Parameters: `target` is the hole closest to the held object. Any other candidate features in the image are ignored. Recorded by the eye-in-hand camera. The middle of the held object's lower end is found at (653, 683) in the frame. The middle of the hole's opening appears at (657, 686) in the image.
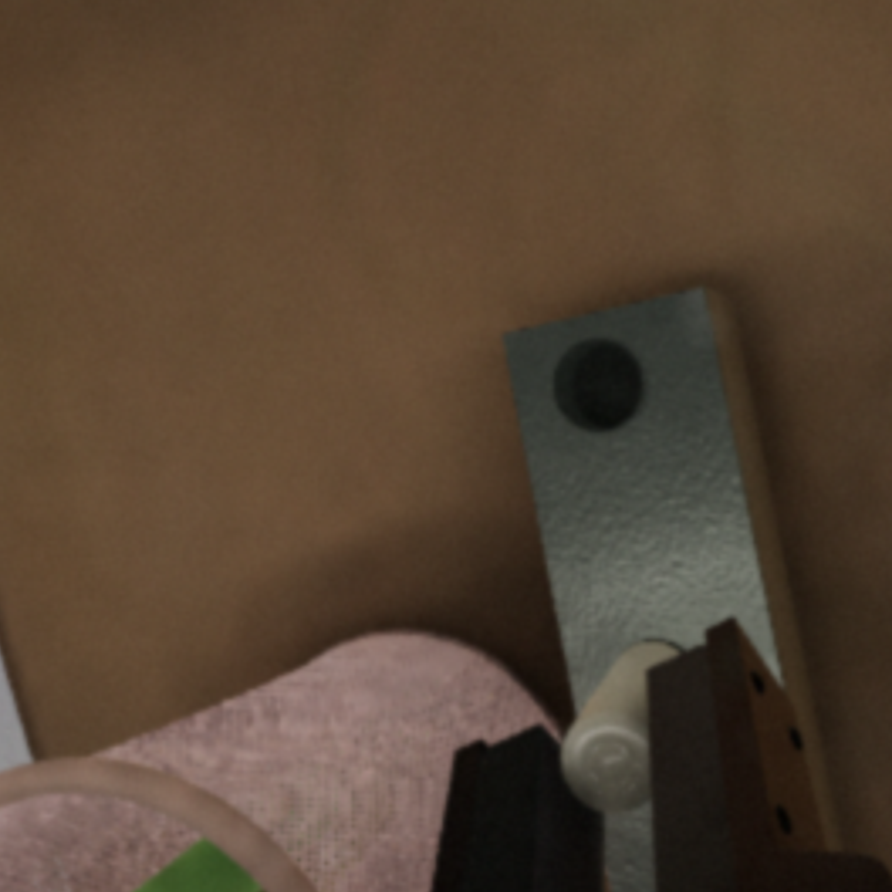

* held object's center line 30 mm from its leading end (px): (622, 742)
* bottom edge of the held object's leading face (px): (653, 725)
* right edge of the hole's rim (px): (703, 689)
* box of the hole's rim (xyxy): [611, 638, 703, 733]
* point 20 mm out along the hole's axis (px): (629, 718)
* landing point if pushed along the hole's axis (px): (664, 670)
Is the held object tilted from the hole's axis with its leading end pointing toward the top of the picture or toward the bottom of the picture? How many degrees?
up, 1 deg
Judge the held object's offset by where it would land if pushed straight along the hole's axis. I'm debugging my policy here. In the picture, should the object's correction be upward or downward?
Downward
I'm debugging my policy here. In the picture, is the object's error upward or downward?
Upward
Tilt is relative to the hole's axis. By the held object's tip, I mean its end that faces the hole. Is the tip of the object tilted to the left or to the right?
The tip is tilted to the left.
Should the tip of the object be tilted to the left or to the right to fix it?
The tip should be tilted to the right.
